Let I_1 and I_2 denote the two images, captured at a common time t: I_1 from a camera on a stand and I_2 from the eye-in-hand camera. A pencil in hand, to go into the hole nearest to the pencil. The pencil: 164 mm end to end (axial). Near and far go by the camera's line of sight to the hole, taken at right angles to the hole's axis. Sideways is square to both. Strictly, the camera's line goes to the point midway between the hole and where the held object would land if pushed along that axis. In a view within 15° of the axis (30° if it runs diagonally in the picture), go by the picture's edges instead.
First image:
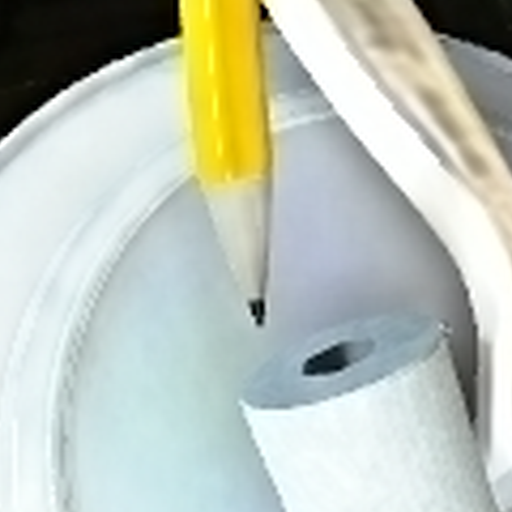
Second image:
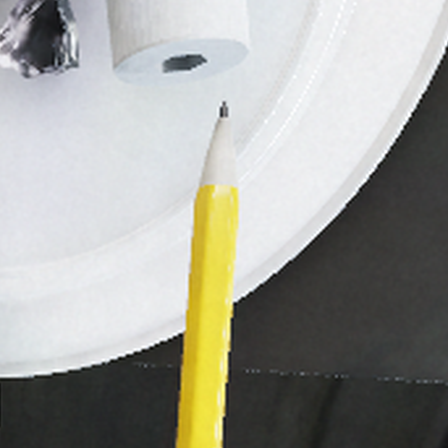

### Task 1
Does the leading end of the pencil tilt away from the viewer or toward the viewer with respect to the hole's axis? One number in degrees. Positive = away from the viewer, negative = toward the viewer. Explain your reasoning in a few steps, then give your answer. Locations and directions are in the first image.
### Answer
If it were straight, the pencil would be seen about 76° from end-on
It's seen about 80° from end-on
Its tail end leans 80 - 76 = 4° away from the viewer, so its leading end points toward the viewer
So: -4
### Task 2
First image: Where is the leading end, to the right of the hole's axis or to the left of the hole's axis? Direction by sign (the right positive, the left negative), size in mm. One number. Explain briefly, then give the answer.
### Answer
Leading end at (260, 326), hole at (338, 356)
Gap along the axis ≈ 6.3 mm
Pushed straight in, it lands at (282, 386)
Its miss has a component of 62.4 px to the left
Scale that way ≈ 10.13 px/mm
Offset = 62.4 / 10.13 = 6.2 mm
So: -6.2
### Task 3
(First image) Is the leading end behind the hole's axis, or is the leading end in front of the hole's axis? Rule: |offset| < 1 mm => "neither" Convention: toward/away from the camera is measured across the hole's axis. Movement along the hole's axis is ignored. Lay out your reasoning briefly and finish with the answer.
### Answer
The first image: leading end at (260, 326), hole at (338, 356)
The second image: leading end at (224, 101), hole at (181, 63)
Let g be the gap along the axis, d the offset away from the first image's camera, and s the offset to the right in the first image
s ≈ -6.2 mm
In the first image it looks 5.2 mm out along the axis: 0.95 g + 0.31 d + 0.01 s = 5.2
In the second image it looks 6.3 mm across the axis (right is positive): -0.56 d - 0.83 s = 6.3
Solving: g = 6.2 mm, d = -2.1 mm
So: In front
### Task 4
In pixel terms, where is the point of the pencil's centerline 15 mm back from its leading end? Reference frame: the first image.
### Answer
(235, 164)
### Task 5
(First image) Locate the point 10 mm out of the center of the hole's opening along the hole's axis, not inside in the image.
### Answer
(307, 261)
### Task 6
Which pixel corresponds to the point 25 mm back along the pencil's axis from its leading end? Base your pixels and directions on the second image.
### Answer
(212, 262)
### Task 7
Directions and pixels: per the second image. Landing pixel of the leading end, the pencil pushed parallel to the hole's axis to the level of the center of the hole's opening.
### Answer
(221, 59)
